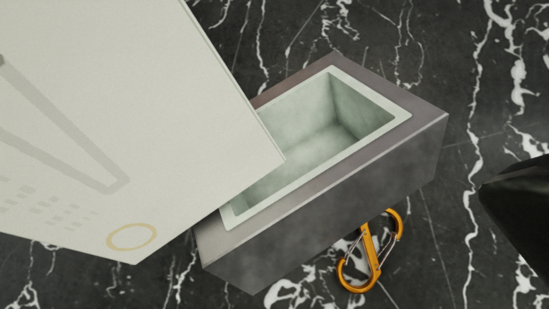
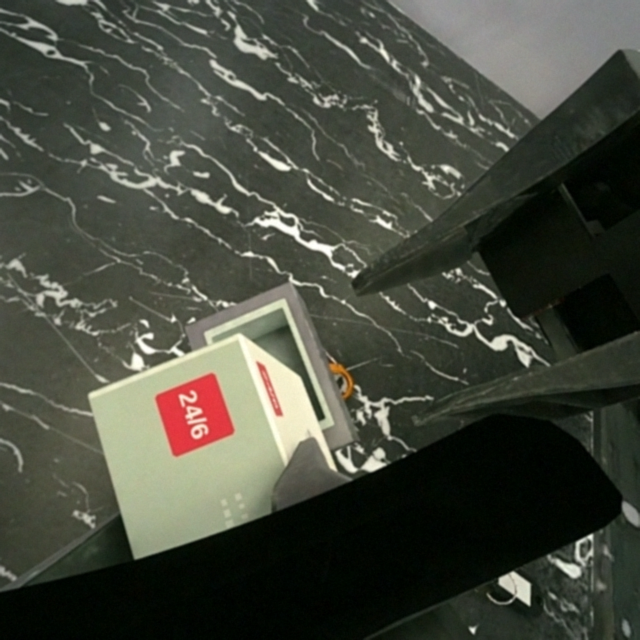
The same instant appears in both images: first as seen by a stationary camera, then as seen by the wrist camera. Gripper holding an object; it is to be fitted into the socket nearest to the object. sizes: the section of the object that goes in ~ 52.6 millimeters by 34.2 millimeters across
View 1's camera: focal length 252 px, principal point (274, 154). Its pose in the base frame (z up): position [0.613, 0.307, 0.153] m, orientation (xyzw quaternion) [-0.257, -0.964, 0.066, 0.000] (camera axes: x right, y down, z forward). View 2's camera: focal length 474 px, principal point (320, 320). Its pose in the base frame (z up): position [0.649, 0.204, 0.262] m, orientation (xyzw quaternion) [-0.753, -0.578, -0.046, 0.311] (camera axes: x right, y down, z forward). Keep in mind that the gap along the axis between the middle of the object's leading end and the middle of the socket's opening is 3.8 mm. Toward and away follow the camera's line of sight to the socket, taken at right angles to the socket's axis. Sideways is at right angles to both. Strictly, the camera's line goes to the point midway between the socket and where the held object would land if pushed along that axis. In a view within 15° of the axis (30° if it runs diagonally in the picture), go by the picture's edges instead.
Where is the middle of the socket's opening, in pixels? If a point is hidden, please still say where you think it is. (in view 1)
(289, 132)

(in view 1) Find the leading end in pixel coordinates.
(197, 173)

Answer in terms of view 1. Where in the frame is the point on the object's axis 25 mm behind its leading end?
(137, 125)

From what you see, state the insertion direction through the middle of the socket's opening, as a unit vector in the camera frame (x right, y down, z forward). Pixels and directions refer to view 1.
[0.32, 0.61, 0.72]

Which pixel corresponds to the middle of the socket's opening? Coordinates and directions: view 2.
(266, 376)

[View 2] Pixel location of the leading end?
(285, 448)

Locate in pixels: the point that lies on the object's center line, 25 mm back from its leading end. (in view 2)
(275, 452)

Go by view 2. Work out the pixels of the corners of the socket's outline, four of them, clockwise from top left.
(210, 337), (282, 306), (326, 418), (248, 451)

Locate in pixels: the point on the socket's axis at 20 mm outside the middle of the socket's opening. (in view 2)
(253, 369)

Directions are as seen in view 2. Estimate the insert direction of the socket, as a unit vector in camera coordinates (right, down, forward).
[0.16, 0.25, 0.95]

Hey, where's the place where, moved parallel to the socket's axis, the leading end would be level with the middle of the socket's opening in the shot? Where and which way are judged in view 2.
(287, 448)

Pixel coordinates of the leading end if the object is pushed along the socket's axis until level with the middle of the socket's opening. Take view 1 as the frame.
(203, 179)

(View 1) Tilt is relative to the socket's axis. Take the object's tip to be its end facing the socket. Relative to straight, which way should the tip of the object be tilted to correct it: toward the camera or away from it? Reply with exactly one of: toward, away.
toward

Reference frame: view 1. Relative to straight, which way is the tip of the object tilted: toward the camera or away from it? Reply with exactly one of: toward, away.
away

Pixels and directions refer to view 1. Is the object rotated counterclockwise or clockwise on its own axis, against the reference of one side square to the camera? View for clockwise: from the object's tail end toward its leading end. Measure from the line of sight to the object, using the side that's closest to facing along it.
clockwise

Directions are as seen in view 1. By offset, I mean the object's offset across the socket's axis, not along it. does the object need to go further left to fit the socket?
no

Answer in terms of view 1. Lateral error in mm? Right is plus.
-33 mm

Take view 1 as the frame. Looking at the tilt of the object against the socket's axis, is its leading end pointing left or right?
right

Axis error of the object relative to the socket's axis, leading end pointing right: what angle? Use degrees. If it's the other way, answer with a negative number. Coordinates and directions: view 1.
+5.2
